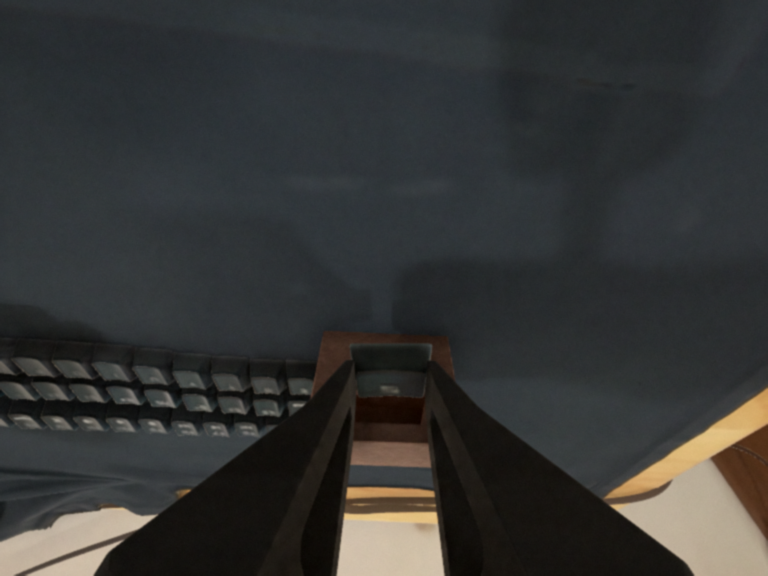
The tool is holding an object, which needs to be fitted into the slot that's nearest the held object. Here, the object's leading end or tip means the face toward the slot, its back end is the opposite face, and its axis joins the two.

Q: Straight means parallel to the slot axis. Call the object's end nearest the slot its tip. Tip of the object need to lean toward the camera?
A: No
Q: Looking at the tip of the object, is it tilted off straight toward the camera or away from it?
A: Toward
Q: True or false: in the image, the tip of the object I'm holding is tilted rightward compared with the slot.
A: True
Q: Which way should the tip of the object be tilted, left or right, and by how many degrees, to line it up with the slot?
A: Left, 4 degrees
